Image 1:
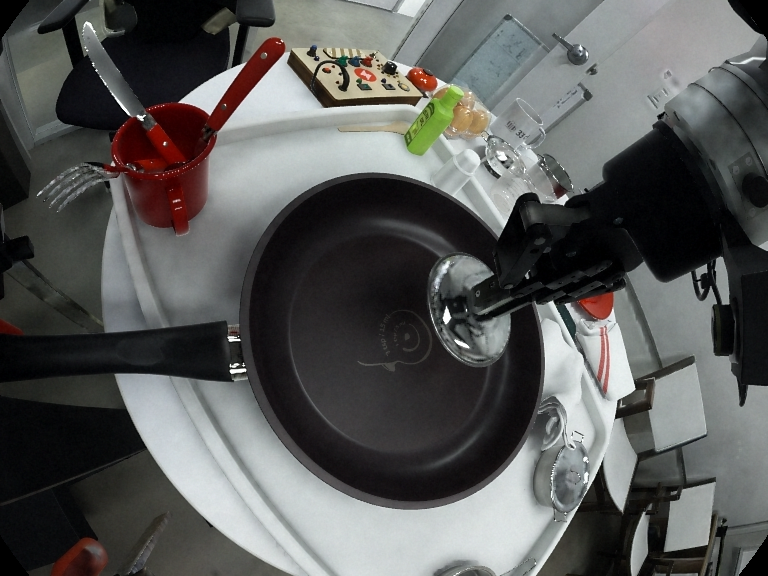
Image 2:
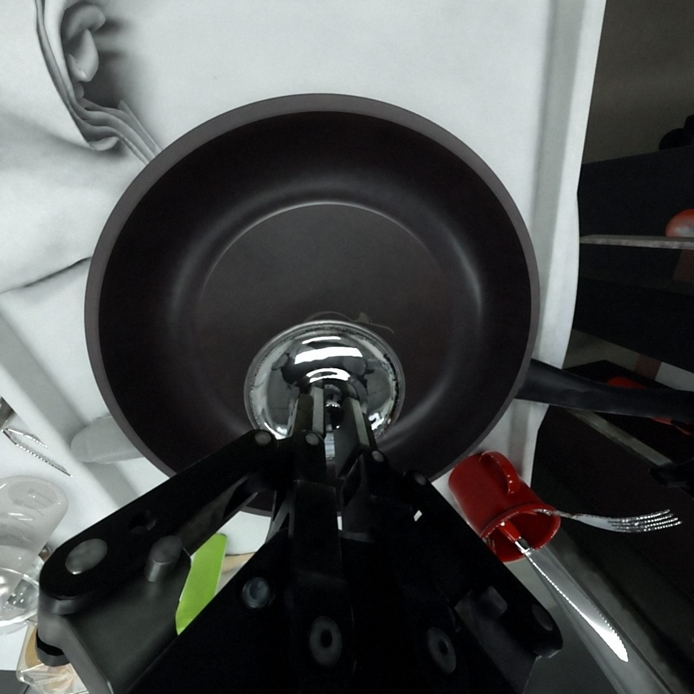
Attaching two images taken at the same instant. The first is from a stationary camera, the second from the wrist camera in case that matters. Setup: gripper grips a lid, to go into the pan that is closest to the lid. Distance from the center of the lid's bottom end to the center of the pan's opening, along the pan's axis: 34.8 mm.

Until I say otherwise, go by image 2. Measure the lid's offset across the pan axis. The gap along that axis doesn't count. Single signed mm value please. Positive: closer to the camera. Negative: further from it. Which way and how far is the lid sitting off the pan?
5.8
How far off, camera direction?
5.8 mm too close to the camera.
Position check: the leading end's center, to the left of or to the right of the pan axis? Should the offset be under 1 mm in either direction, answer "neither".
Left
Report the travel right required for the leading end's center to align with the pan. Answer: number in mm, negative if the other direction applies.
+13.2
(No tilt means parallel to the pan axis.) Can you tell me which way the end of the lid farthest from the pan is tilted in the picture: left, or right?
Left
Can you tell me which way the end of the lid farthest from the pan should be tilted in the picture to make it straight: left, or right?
Right
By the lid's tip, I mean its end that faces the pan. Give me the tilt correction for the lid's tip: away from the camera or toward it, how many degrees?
Toward the camera, 4°
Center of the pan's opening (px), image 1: (433, 321)
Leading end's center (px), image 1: (472, 308)
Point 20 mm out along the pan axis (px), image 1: (447, 314)
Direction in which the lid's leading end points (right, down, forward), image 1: [-0.50, 0.31, 0.81]
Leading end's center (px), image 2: (327, 395)
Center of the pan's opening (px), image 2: (342, 371)
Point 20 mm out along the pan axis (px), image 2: (346, 385)
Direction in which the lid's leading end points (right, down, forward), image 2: [-0.12, -0.33, 0.93]
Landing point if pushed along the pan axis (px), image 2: (322, 368)
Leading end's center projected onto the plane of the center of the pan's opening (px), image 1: (446, 320)
